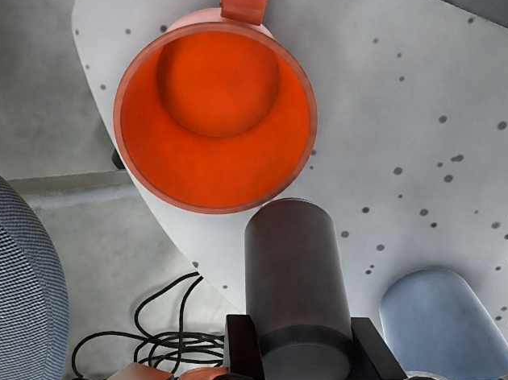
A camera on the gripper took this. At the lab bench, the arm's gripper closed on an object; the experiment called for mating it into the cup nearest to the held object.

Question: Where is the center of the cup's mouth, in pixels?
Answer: (215, 128)
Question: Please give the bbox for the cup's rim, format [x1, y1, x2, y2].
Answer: [120, 32, 308, 209]
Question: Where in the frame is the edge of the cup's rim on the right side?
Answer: (310, 121)
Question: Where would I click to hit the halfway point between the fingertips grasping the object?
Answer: (295, 343)
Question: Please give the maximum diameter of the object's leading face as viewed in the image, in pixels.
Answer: 81
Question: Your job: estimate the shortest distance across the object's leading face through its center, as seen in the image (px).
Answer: 59
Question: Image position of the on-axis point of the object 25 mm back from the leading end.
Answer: (294, 286)
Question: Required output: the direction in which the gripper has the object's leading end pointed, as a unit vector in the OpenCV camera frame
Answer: [0.01, -0.72, 0.69]
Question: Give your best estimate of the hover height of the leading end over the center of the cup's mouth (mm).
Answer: 3.1
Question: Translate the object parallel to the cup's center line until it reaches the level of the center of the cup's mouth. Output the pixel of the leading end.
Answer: (288, 221)
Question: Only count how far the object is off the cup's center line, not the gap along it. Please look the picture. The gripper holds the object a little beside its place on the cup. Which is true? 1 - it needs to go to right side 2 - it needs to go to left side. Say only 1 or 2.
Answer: 2
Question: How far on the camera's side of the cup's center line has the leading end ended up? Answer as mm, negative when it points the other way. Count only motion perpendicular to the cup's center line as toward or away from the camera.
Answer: -33.0
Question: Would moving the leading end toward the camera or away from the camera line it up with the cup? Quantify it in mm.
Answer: 33.0 mm toward
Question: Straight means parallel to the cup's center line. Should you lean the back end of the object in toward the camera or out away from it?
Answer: toward
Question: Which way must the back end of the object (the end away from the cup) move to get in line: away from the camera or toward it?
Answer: Toward it
